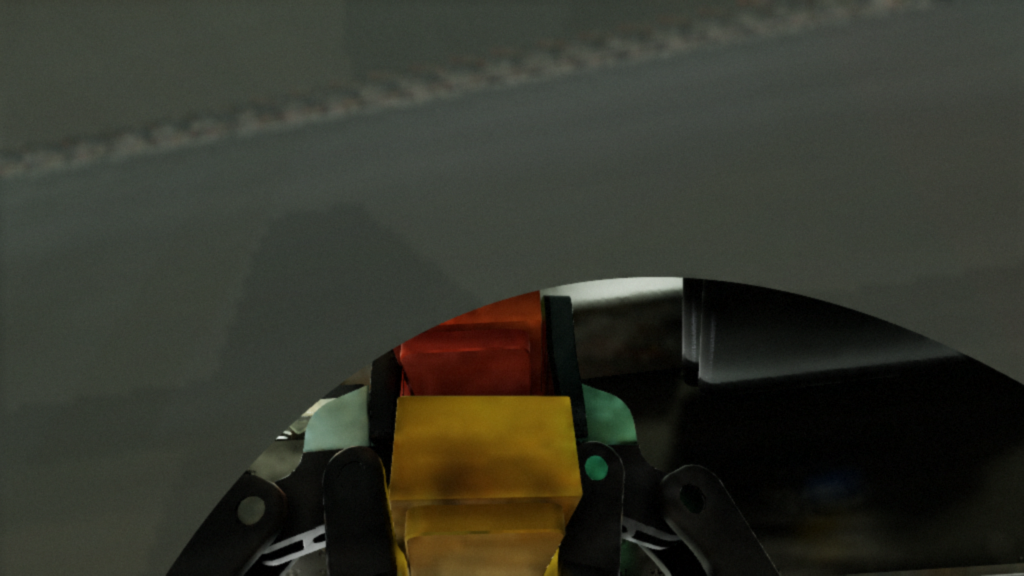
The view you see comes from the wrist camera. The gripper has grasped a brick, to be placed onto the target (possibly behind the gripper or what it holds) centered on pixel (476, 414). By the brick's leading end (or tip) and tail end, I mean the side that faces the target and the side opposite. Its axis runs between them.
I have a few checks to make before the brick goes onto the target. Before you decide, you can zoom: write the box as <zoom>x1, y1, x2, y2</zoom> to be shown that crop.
<zoom>290, 246, 620, 576</zoom>
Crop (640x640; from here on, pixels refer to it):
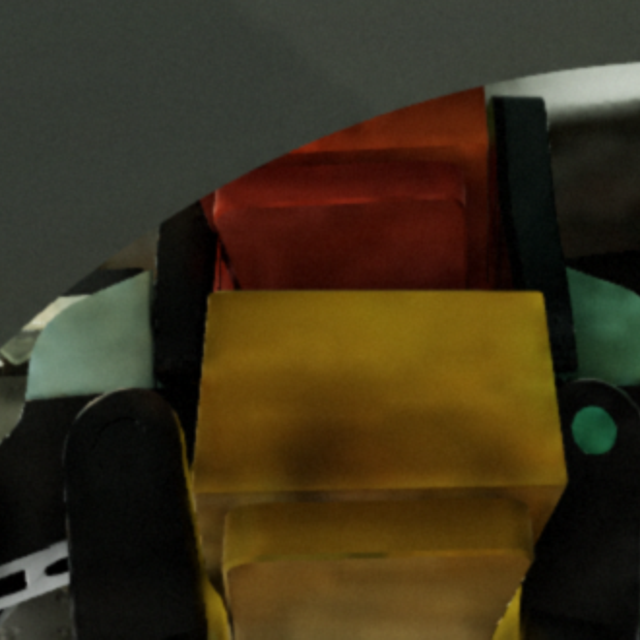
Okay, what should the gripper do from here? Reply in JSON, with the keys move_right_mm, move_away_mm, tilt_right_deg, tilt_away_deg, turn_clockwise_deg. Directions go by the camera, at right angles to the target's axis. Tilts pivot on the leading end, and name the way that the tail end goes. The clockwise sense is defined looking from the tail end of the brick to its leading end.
{"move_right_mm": 0.0, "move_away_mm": -0.3, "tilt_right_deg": -1, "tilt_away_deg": 2, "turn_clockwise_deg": -8}
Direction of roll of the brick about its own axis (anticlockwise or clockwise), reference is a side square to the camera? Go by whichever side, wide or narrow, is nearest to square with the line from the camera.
clockwise
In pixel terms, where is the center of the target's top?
(362, 327)
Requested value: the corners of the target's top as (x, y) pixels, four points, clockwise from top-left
(203, 207), (469, 194), (474, 412), (286, 421)
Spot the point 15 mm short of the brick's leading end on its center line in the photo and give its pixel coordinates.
(363, 558)
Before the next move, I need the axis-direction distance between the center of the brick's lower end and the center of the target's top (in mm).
12.1
